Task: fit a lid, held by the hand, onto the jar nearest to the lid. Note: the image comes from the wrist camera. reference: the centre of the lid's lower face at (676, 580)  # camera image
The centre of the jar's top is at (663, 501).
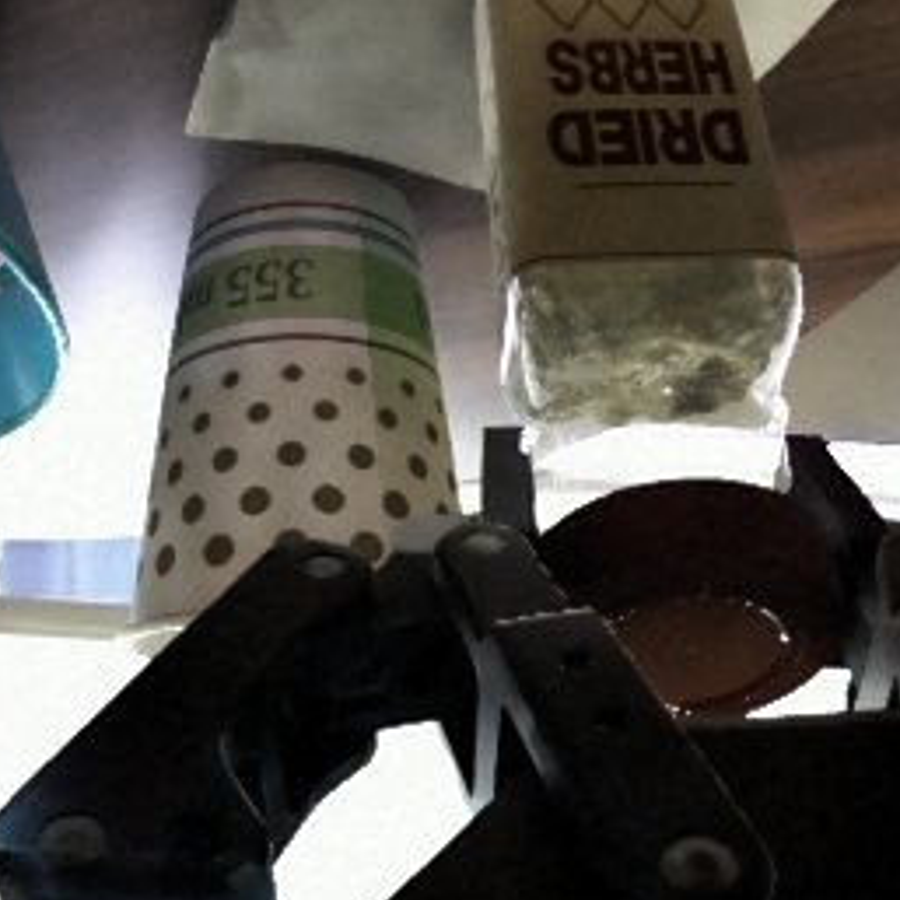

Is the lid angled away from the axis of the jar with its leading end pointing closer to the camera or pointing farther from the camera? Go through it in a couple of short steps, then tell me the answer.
If it were straight, the lid would be seen about 80° from end-on
It's seen about 54° from end-on
Its rear end leans 80 - 54 = 26° closer to the camera, so its leading end points farther from the camera
=> Farther
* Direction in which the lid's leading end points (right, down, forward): [0.03, -0.70, 0.71]
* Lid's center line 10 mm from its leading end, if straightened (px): (683, 650)
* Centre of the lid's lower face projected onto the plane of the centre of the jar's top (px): (667, 499)
